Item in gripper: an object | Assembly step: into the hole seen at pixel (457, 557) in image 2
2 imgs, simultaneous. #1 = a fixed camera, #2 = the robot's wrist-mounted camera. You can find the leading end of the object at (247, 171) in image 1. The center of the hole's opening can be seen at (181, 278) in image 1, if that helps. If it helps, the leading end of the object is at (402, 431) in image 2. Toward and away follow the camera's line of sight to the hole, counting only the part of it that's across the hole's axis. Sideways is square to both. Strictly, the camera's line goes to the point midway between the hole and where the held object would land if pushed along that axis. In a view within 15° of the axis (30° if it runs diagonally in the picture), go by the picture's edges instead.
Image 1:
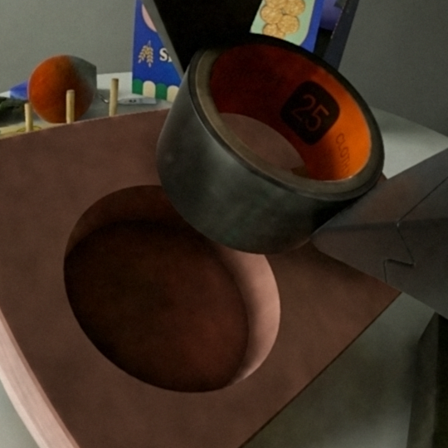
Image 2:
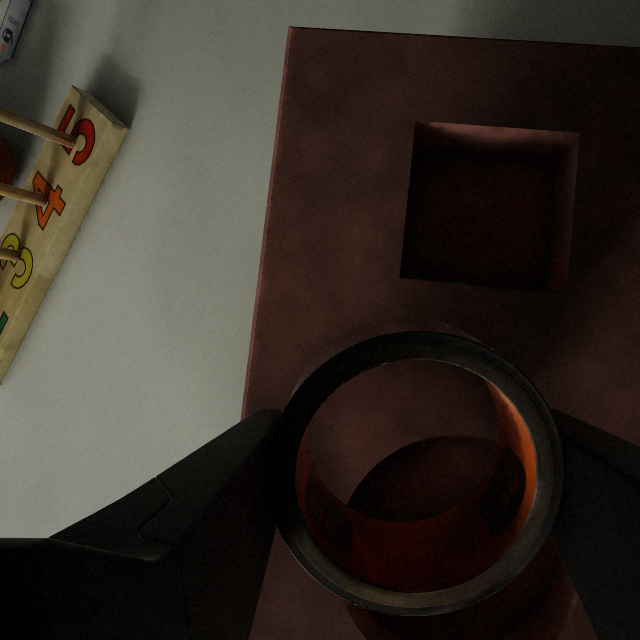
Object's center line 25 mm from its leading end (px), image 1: (297, 107)
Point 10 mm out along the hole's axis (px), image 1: (199, 255)
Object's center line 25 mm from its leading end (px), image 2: (416, 476)
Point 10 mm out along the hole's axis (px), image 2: (465, 572)
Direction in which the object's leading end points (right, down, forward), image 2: [0.05, -0.10, 0.99]
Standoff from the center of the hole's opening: 11 mm
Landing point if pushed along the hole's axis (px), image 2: (399, 426)
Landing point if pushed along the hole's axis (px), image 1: (225, 197)
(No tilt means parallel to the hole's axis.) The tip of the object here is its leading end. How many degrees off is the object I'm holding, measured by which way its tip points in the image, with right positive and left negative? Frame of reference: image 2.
-2°
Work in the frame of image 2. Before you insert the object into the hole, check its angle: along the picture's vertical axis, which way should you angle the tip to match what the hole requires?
Down
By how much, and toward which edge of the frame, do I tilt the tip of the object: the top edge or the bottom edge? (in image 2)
11° toward the bottom edge
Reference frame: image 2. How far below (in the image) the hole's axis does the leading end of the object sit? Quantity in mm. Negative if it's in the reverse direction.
-27
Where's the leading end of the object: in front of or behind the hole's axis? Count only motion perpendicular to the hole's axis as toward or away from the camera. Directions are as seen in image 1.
Behind
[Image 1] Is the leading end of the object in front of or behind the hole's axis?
Behind
